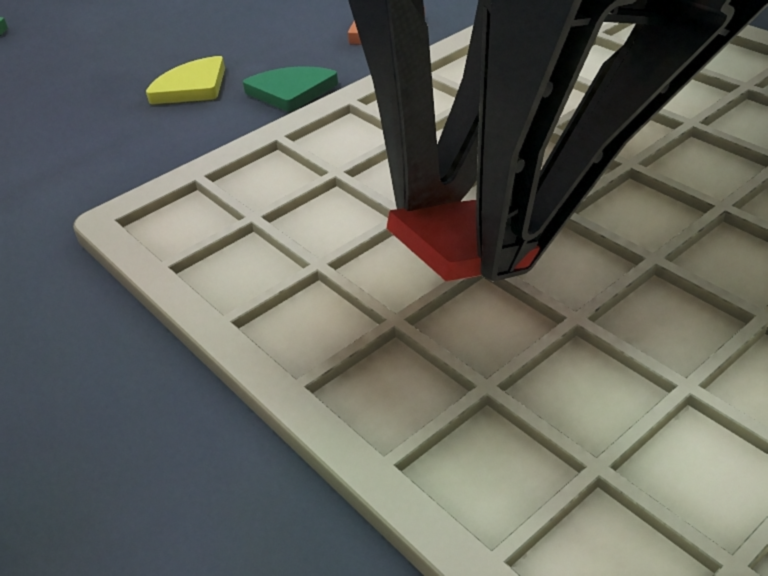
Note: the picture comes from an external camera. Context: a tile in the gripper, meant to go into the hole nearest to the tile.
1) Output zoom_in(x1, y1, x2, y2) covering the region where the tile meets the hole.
zoom_in(270, 60, 660, 450)
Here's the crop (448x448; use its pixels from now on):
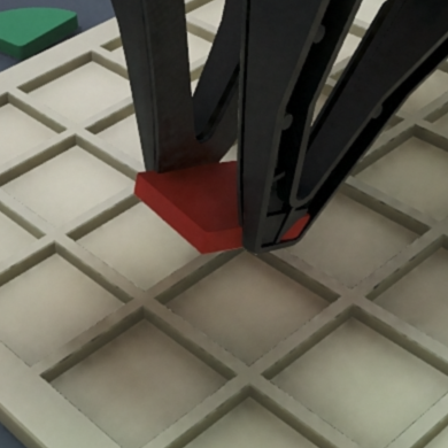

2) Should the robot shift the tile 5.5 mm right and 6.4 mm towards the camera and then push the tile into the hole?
No. Swing the tile's rear end 12 deg left and 12 deg towards the camera, pivoting on its bottom. Turn it 11 deg counterclockwise, as seen from its rear end. Then make that move, and slide it straight in.

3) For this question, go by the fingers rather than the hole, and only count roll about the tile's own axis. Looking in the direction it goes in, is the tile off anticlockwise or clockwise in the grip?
clockwise

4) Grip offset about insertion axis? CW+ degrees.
+10°

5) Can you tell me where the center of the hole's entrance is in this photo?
(246, 297)

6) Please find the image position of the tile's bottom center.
(218, 215)

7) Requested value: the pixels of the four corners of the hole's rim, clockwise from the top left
(154, 298), (245, 237), (340, 296), (248, 365)

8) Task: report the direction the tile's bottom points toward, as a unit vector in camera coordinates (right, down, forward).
[-0.15, 0.85, 0.50]

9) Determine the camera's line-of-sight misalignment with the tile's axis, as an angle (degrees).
64 deg

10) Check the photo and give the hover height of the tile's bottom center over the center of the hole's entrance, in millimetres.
16.3 mm

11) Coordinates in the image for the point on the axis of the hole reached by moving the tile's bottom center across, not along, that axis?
(246, 235)

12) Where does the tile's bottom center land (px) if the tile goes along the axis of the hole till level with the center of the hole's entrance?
(219, 276)

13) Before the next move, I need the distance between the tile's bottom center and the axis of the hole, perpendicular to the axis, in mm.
8.4 mm
